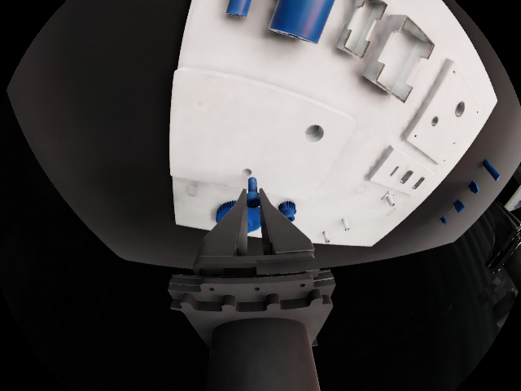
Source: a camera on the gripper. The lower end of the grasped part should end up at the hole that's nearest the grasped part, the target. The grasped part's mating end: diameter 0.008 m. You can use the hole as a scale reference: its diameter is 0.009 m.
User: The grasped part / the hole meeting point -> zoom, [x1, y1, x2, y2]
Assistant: [200, 130, 300, 230]
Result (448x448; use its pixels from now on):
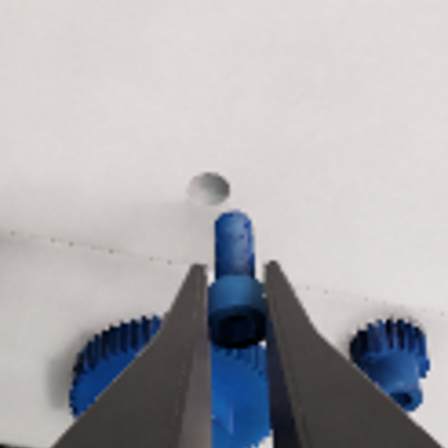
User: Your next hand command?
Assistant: Shift the grasped part 5.4 mm to the left and 1.4 mm nearer to the camera. Then slide it straight in.
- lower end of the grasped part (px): x=233, y=225
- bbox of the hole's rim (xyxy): [187, 173, 229, 206]
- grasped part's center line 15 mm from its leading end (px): x=235, y=277
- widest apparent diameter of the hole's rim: 42 px
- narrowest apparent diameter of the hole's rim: 33 px
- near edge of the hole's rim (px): x=208, y=173
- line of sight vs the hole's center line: 40.2 deg
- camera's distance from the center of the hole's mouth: 18.1 cm
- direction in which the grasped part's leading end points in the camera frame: [-0.05, -0.72, 0.69]
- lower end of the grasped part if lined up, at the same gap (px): x=207, y=219
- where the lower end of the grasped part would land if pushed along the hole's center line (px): x=233, y=195
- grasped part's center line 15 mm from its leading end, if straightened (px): x=233, y=278
